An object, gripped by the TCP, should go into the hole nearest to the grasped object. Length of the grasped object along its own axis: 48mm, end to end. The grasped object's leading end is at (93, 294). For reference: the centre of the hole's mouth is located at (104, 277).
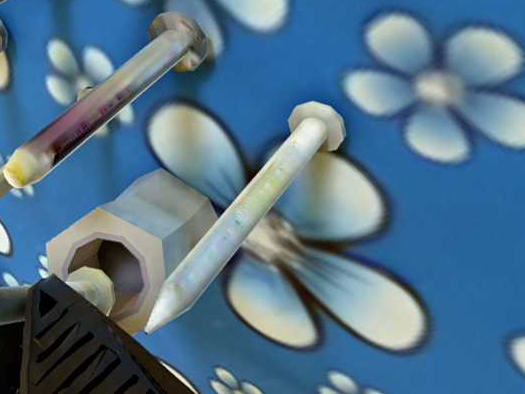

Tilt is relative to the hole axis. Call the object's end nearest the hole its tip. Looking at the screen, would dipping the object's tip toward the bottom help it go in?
No
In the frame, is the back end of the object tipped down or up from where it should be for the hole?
up
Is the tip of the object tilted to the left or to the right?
The tip is tilted to the right.
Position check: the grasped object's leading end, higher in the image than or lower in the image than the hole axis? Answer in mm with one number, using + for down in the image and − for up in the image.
2.7
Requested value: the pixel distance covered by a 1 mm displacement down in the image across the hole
5.9
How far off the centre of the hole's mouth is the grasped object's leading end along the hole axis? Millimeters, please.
1.3 mm
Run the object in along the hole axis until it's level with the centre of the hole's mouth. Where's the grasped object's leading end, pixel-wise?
(95, 292)
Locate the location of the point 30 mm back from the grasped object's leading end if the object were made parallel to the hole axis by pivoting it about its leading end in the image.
(26, 344)
